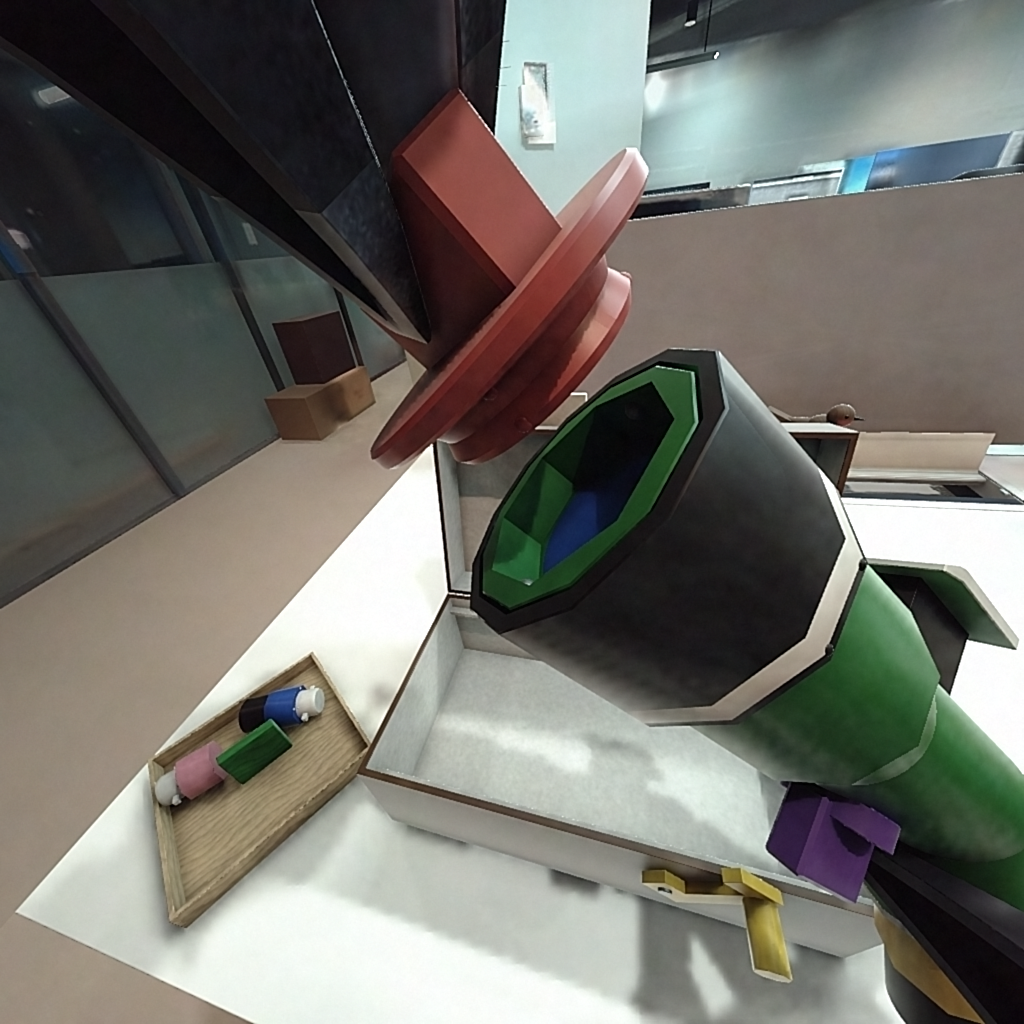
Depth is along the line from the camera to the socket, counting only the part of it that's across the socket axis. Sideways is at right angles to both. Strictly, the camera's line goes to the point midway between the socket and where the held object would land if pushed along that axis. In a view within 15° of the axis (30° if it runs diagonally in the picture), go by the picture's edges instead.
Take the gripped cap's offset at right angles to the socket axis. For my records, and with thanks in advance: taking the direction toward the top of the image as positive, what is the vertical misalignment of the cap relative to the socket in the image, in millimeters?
+10.0 mm
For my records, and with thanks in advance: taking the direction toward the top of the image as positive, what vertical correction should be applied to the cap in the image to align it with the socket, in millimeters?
-10.0 mm
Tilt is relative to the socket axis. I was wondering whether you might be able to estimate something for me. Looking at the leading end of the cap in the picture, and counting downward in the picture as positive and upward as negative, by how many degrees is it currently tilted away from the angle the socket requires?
+3°
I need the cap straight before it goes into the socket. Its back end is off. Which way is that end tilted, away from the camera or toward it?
Toward the camera.
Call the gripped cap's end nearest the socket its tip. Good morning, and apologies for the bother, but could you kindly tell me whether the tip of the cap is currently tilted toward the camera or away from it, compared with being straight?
Away
